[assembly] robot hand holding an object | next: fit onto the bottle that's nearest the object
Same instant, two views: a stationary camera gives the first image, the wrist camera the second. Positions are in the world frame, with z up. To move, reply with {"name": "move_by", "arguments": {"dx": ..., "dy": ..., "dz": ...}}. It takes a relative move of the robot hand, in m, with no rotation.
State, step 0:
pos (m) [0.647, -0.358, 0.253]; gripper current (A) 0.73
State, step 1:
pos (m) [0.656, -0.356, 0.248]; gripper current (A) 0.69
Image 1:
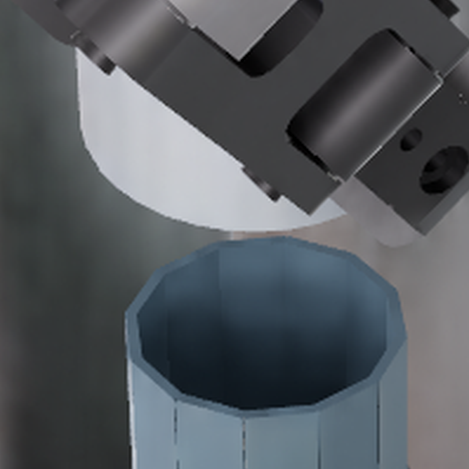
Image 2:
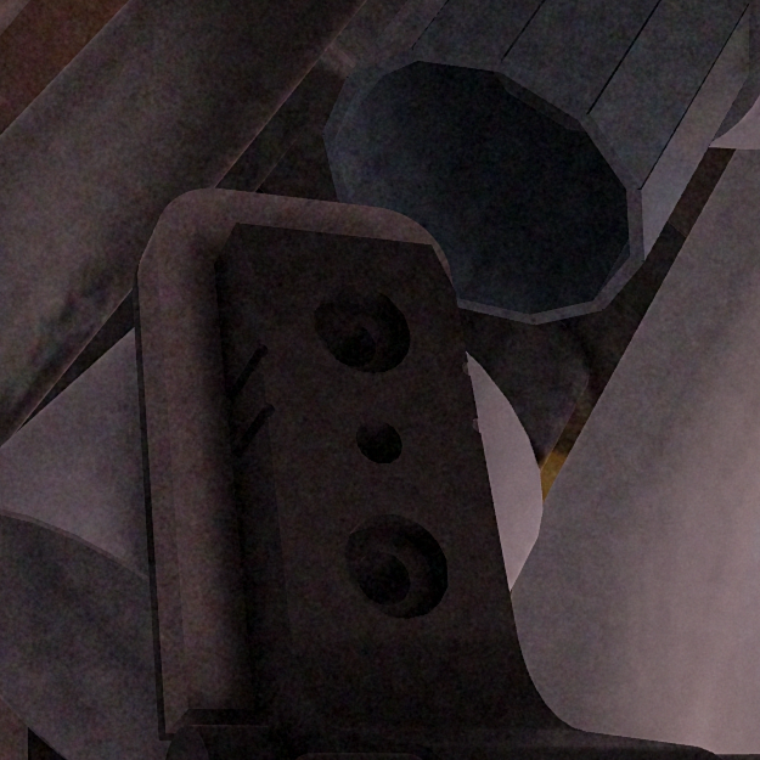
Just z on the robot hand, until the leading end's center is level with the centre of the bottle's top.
{"name": "move_by", "arguments": {"dx": 0.000, "dy": 0.000, "dz": -0.030}}
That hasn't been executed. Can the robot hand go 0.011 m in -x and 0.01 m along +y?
{"name": "move_by", "arguments": {"dx": -0.011, "dy": 0.010, "dz": 0.000}}
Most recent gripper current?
0.69 A
